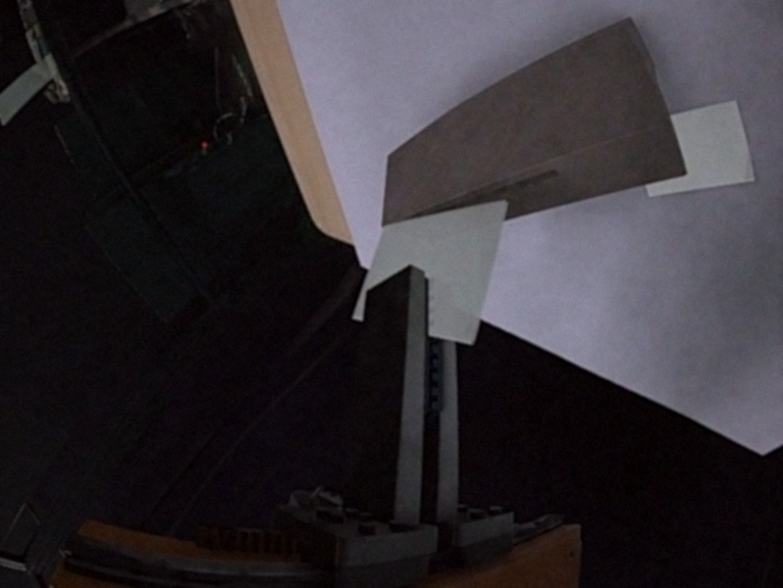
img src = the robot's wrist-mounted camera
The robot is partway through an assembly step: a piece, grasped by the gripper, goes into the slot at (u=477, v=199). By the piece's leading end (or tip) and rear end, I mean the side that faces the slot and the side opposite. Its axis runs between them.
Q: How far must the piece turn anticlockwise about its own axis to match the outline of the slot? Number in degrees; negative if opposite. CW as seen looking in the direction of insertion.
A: 1
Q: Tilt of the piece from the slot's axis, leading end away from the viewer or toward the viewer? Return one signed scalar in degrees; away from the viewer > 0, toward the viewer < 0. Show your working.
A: Leading end at (434, 214)
10 mm back along its center line: (427, 241)
If it were straight, that would be at (433, 242)
The difference has a component of 0.6 px toward the viewer
At about 0.93 px/mm, that's 0.6 / 0.93 = 0.6 mm
Its rear end leans asin(0.6 / 10) = 3° that way, so its leading end points away from the viewer
Answer: 3
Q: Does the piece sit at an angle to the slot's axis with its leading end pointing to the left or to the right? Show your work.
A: Leading end at (434, 214)
10 mm back along its center line: (427, 241)
If it were straight, that would be at (433, 242)
The difference has a component of 6.4 px to the left
At about 2.99 px/mm, that's 6.4 / 2.99 = 2.1 mm
Its rear end leans asin(2.1 / 10) = 12° that way, so its leading end points to the right
Answer: right
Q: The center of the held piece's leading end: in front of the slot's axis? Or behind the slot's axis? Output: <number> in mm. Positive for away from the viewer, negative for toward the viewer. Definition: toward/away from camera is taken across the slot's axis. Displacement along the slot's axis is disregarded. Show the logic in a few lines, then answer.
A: Leading end at (434, 214), slot at (477, 199)
Gap along the axis ≈ 7.7 mm
Pushed straight in, it lands at (435, 194)
Its miss has a component of 3.5 px toward the viewer
Scale that way ≈ 1.2 px/mm
Offset = 3.5 / 1.2 = 2.9 mm
Answer: -2.9
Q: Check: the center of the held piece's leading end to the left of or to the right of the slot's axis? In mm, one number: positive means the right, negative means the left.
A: -14.9
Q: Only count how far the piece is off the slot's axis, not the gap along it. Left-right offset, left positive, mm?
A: 14.9 mm
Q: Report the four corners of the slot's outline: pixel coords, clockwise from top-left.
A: (415, 219), (554, 169), (560, 174), (422, 222)
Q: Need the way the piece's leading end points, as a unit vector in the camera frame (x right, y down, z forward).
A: [0.29, -0.94, 0.16]
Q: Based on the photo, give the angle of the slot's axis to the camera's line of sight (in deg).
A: 65
